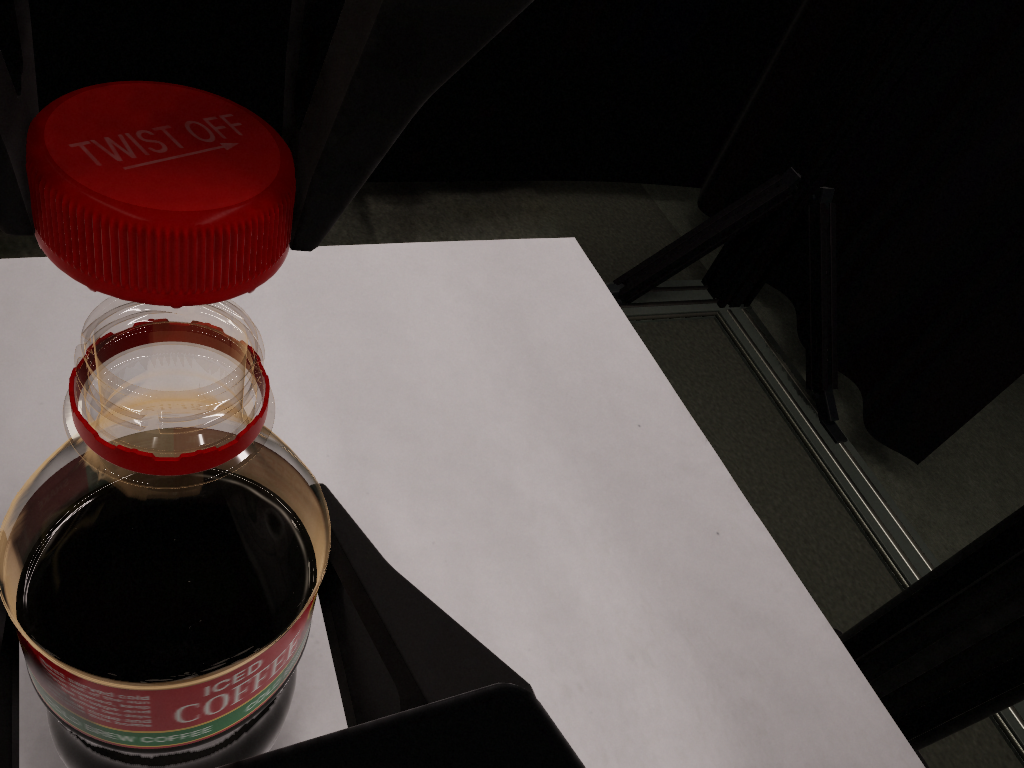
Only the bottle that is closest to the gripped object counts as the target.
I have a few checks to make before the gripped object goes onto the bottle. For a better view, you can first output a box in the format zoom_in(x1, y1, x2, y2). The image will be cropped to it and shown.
zoom_in(0, 30, 490, 520)
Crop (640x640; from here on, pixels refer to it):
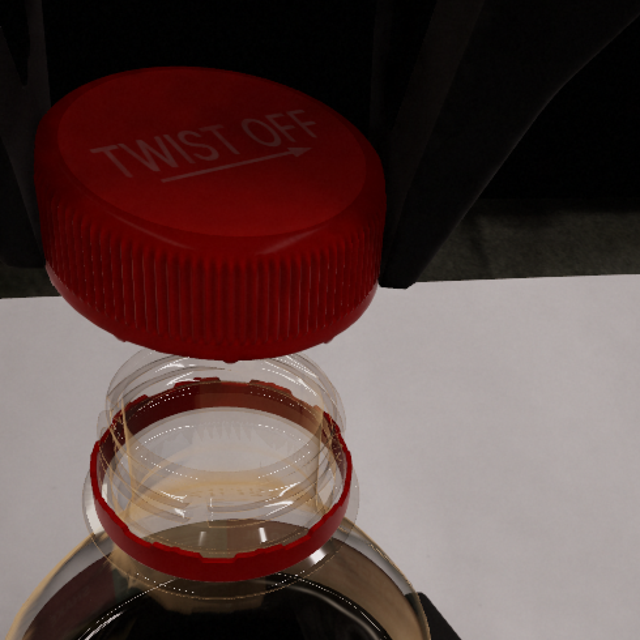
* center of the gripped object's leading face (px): [221, 258]
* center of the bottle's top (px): [226, 399]
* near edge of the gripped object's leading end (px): [223, 365]
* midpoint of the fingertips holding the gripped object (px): [221, 238]
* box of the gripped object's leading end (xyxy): [43, 167, 377, 365]
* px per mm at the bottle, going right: 9.3
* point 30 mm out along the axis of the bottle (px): [222, 185]
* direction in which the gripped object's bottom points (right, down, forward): [-0.30, 0.65, 0.70]
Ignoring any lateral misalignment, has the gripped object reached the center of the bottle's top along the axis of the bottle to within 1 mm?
no
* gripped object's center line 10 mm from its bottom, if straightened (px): [219, 171]
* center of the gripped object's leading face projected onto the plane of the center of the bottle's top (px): [224, 427]
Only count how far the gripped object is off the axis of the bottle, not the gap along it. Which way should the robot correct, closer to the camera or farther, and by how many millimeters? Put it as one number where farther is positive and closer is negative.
+4.4 mm
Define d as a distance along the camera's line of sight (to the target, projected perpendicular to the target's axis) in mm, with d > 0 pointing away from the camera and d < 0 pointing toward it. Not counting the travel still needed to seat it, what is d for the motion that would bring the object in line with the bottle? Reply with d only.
4.4
